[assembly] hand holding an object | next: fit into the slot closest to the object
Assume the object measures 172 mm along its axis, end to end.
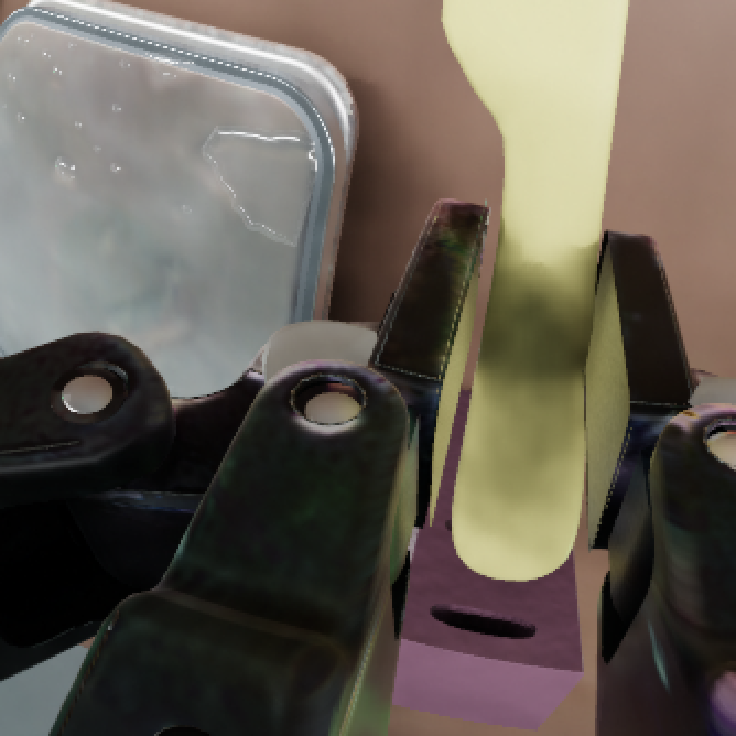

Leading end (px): (508, 576)
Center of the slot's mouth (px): (484, 621)
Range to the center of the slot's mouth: 15.1 cm
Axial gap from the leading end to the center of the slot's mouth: 18.9 mm
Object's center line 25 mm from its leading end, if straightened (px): (548, 497)
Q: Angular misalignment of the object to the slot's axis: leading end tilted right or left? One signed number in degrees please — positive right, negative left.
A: 9.6
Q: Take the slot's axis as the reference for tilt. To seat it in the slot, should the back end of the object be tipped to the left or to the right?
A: right
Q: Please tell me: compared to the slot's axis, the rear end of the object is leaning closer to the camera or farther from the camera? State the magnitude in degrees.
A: 10.5 degrees closer
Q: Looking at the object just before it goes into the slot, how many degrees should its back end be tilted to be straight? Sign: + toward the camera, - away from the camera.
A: -10.5°
